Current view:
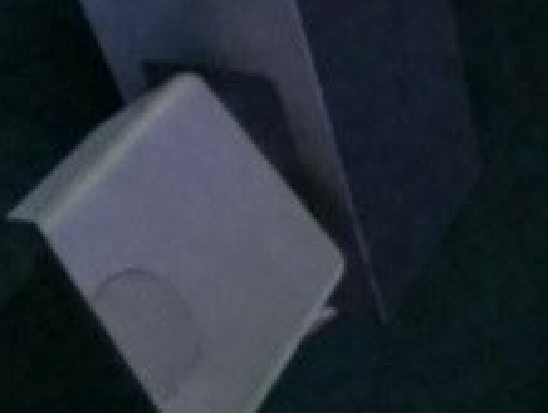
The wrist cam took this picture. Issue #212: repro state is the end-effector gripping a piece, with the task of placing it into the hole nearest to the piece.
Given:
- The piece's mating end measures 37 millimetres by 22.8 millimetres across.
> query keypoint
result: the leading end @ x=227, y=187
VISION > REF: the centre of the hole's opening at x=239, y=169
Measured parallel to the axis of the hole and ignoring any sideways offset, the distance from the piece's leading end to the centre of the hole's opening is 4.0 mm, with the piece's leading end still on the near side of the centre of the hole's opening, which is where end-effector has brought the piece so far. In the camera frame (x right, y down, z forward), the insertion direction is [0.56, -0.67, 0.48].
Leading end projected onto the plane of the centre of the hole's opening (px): x=242, y=170
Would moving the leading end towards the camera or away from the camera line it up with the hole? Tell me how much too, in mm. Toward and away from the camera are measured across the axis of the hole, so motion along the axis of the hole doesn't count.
Away, 0.3 mm
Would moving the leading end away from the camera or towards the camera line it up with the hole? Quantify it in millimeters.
Away, 0.3 mm
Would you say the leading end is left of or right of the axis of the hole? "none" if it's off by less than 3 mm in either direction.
none
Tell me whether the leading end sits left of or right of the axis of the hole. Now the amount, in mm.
Right, 0.4 mm
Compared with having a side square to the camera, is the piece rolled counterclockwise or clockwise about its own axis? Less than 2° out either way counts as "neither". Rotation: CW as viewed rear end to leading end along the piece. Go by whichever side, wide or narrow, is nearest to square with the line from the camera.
Clockwise
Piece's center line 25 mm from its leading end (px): x=135, y=296
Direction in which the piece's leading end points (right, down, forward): [0.53, -0.59, 0.60]
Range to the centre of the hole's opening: 15.7 cm
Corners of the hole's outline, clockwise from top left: x=137, y=59, x=272, y=74, x=335, y=274, x=213, y=243
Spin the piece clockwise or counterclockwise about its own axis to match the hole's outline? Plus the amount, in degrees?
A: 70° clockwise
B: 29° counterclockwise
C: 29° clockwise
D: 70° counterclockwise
C
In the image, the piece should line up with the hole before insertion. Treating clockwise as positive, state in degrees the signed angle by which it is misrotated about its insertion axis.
-29°
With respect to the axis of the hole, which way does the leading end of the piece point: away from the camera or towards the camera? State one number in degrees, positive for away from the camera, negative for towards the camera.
8
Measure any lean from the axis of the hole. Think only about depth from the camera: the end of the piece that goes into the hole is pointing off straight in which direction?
Away from the camera
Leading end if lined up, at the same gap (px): x=225, y=187
